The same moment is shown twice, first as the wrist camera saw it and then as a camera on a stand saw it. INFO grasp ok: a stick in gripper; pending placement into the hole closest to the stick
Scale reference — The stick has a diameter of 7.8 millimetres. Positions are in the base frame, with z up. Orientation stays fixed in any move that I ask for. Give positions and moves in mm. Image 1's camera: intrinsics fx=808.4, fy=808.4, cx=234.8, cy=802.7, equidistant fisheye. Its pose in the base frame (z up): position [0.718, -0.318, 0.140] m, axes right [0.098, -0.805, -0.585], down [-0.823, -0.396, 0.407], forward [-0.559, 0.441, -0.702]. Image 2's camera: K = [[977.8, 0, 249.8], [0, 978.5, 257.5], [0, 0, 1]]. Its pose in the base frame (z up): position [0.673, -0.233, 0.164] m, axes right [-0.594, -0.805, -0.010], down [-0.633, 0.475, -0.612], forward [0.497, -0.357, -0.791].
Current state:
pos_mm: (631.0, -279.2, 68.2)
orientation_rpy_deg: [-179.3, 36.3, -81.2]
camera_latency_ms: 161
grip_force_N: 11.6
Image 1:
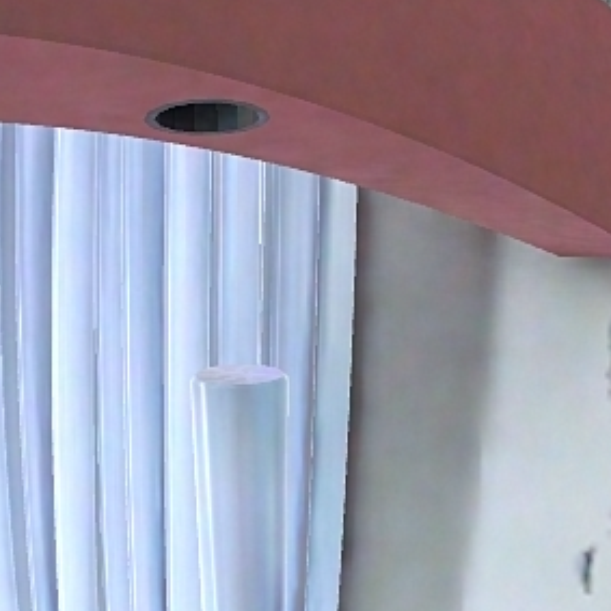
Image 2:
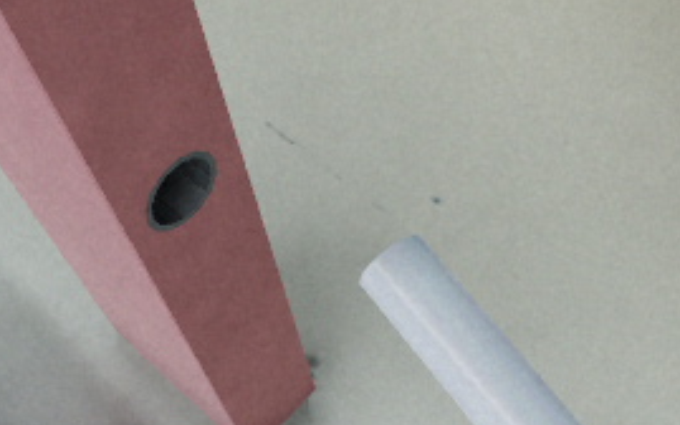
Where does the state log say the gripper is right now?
(631.0, -279.2, 68.2)

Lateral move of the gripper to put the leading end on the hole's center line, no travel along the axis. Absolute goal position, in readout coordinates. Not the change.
(630.1, -273.0, 63.6)

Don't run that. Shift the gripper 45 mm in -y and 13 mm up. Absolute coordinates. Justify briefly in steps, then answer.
Now at (631.0, -279.2, 68.2)
Move by (0.0, -45.0, 13.0)
x: 631.0 + 0.0 = 631.0
y: -279.2 - 45.0 = -324.2
z: 68.2 + 13.0 = 81.2
Answer: (631.0, -324.2, 81.2)
